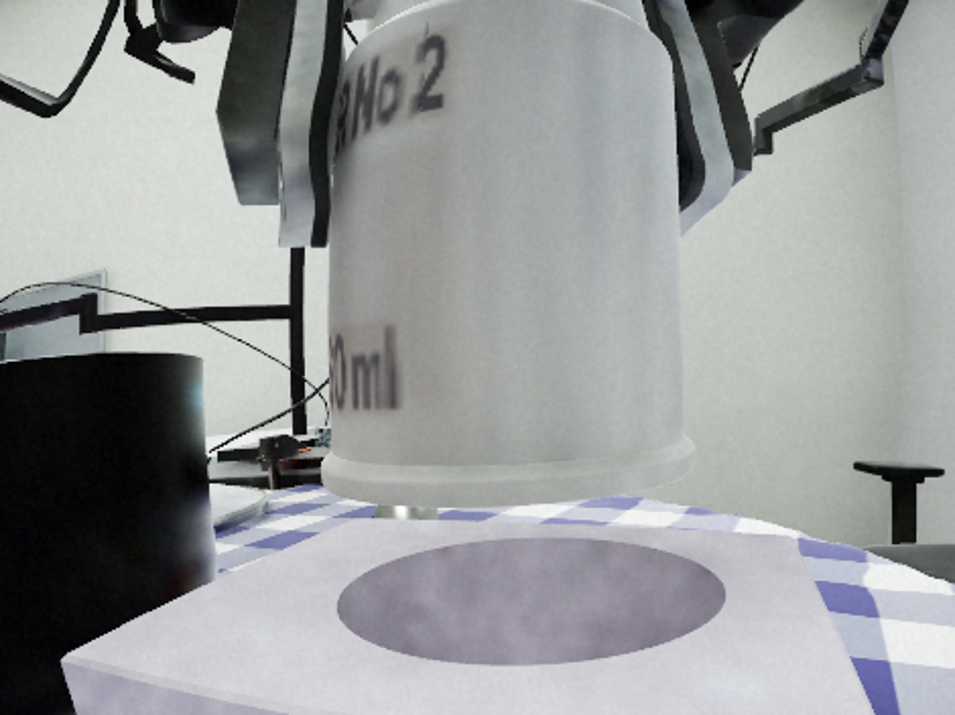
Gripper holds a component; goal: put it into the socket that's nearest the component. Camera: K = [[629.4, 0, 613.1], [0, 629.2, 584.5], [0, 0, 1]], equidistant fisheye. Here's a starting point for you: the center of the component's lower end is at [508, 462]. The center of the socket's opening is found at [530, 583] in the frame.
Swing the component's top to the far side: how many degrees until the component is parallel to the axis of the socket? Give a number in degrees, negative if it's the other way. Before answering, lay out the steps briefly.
If it were straight, the component would be seen about 83° from end-on
It's seen about 80° from end-on
Its top leans 83 - 80 = 3° to the near side, so its lower end points to the far side
=> 3
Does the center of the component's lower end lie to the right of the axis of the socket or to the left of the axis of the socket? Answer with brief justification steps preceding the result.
Lower end at [508, 462], socket at [530, 583]
Gap along the axis ≈ 14.5 mm
Pushed straight in, it lands at [512, 574]
Its miss has a component of 18.3 px left
Scale that way ≈ 7.91 px/mm
Offset = 18.3 / 7.91 = 2.3 mm
=> Left
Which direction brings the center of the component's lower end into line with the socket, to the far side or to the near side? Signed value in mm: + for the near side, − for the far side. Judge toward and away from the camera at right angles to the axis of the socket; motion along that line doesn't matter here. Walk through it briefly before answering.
Lower end at [508, 462], socket at [530, 583]
Gap along the axis ≈ 14.5 mm
Pushed straight in, it lands at [512, 574]
Its miss has a component of 8.8 px to the far side
Scale that way ≈ 2.36 px/mm
Offset = 8.8 / 2.36 = 3.7 mm
=> 3.7
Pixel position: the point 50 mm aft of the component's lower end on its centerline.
[507, 73]
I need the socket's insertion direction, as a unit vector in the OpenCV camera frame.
[-0.01, 0.95, 0.31]
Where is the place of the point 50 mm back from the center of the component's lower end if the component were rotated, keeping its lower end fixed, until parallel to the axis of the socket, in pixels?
[513, 83]
